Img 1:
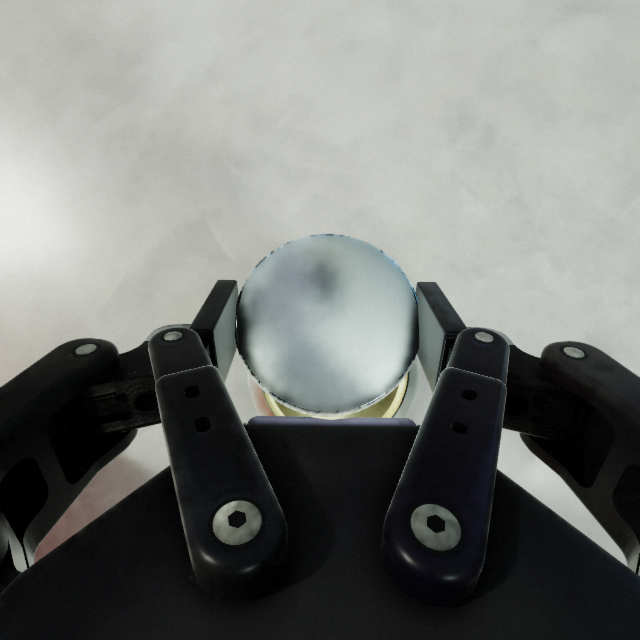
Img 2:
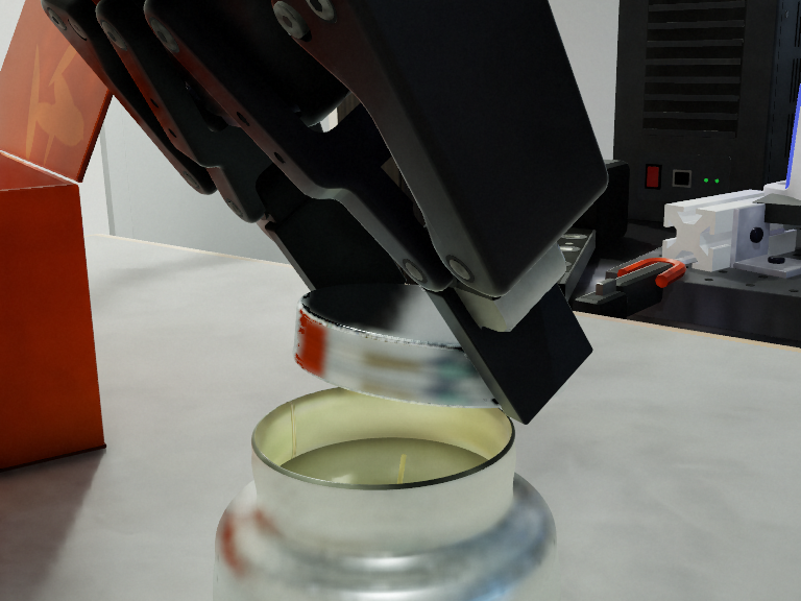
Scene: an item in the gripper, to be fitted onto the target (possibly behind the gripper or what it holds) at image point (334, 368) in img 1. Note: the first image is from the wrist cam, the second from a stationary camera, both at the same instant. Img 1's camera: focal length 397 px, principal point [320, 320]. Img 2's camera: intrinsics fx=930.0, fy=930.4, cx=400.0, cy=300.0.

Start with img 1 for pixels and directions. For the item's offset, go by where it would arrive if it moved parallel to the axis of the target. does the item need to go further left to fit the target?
no

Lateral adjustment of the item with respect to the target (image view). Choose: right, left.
Right

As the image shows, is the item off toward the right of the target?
No

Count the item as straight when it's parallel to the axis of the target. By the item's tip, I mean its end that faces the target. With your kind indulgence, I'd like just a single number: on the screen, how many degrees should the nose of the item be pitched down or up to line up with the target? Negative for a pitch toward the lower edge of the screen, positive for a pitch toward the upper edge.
+7.5°

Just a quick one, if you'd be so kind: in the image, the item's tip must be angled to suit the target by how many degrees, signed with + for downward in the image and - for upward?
-7.5°

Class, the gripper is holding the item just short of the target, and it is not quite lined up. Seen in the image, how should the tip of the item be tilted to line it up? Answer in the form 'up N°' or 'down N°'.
up 7.5°

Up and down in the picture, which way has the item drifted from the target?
Up

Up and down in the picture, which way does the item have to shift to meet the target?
Down
